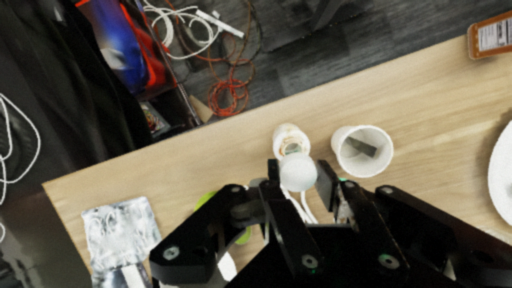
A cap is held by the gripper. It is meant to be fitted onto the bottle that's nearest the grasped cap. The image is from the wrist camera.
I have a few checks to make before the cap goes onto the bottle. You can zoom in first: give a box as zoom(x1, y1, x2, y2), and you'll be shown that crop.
zoom(260, 110, 360, 210)
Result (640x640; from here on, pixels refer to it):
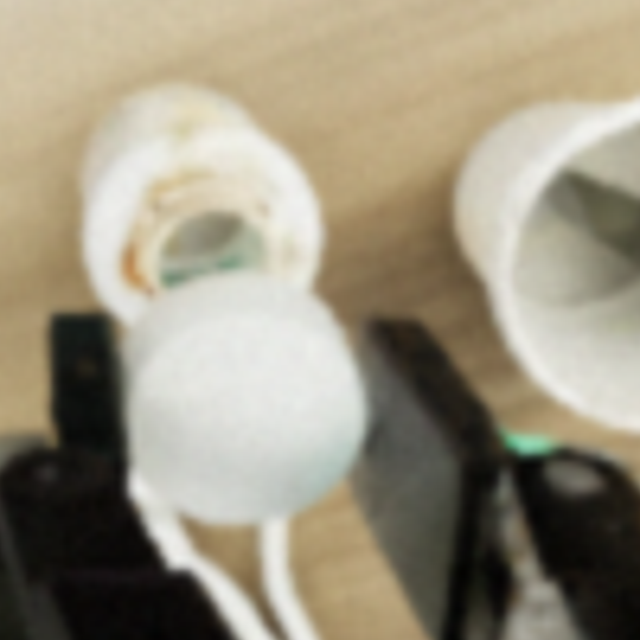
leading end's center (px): x=230, y=376
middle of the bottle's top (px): x=214, y=268
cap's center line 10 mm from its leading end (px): x=243, y=419
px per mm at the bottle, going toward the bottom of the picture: 5.9
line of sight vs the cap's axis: 30°

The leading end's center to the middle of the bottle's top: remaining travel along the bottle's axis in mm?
Unclear when looking along the axis: about 53 to 78 mm. A look from the side would help.
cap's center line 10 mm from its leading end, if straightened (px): x=239, y=404
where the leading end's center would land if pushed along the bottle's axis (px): x=186, y=243

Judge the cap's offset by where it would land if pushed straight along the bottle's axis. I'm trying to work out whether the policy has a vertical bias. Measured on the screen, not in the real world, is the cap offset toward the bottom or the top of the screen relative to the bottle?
Top

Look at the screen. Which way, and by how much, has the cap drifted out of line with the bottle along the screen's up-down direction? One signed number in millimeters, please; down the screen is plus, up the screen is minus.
-4 mm

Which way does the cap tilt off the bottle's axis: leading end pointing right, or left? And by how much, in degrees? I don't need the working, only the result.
3° left
